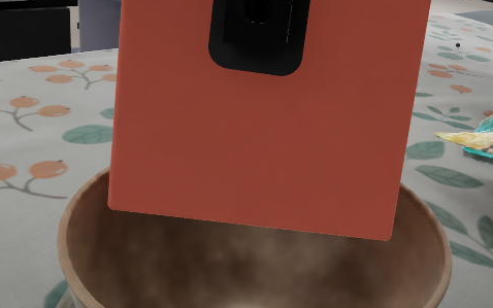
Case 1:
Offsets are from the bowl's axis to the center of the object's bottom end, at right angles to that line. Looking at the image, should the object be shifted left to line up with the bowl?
No
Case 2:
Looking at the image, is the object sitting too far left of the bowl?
Yes
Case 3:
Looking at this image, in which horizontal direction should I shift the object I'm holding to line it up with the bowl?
To the right.
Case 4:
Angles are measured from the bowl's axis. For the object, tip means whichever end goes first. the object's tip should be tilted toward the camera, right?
no
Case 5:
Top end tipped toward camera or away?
away
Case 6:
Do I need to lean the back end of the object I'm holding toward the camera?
Yes.
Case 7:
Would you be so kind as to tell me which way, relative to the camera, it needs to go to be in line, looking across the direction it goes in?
Toward the camera
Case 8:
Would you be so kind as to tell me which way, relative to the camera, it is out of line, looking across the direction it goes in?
Away from the camera
